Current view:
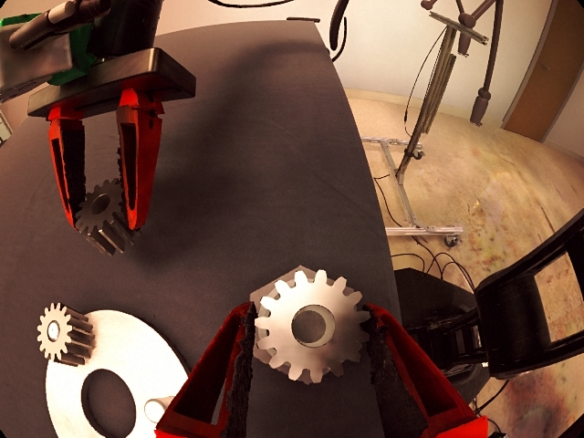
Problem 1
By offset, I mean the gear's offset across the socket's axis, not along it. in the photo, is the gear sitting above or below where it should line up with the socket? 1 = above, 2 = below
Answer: 2

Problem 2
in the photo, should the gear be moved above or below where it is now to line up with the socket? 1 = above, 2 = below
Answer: 1

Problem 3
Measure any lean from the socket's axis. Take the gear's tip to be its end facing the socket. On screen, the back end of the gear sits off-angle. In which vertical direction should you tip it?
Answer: Up

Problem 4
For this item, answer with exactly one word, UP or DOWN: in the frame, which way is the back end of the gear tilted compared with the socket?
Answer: DOWN
